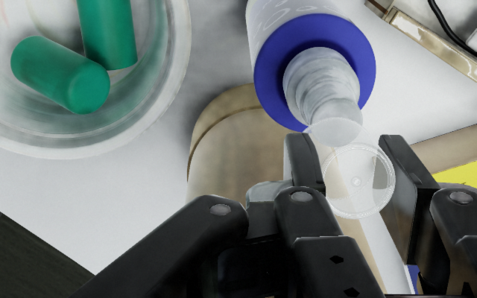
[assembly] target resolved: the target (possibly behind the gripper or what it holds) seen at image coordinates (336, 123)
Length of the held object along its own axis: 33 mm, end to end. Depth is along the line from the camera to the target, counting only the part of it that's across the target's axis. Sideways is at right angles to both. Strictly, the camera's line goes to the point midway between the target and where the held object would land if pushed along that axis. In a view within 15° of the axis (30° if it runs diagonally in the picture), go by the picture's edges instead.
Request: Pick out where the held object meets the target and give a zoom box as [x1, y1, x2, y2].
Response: [200, 38, 460, 298]
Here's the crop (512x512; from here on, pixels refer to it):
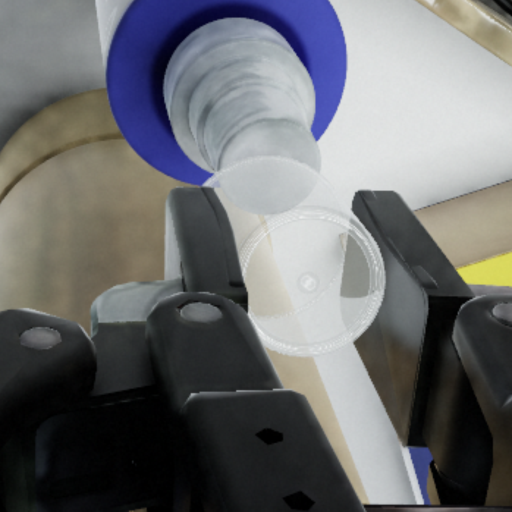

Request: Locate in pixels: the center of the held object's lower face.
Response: [265, 238]

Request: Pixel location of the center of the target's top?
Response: [270, 168]

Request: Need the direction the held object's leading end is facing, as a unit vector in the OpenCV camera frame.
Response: [-0.01, -0.16, 0.99]

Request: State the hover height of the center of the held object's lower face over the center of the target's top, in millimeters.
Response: 8 mm

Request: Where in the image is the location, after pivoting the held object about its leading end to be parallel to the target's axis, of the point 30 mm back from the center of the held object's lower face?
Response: [301, 331]

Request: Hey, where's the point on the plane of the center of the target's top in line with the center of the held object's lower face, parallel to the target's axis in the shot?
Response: [257, 218]

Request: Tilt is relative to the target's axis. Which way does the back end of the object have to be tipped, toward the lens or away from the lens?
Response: Away from the lens

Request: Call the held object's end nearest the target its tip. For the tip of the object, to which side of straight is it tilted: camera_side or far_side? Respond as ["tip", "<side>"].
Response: ["tip", "far_side"]

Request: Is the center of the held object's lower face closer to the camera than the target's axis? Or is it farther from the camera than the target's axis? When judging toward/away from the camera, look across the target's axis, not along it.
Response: Farther

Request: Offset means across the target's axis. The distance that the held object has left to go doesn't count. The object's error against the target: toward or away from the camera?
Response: Away

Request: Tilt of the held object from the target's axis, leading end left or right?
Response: Left

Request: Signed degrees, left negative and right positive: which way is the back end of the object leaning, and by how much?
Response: +6°
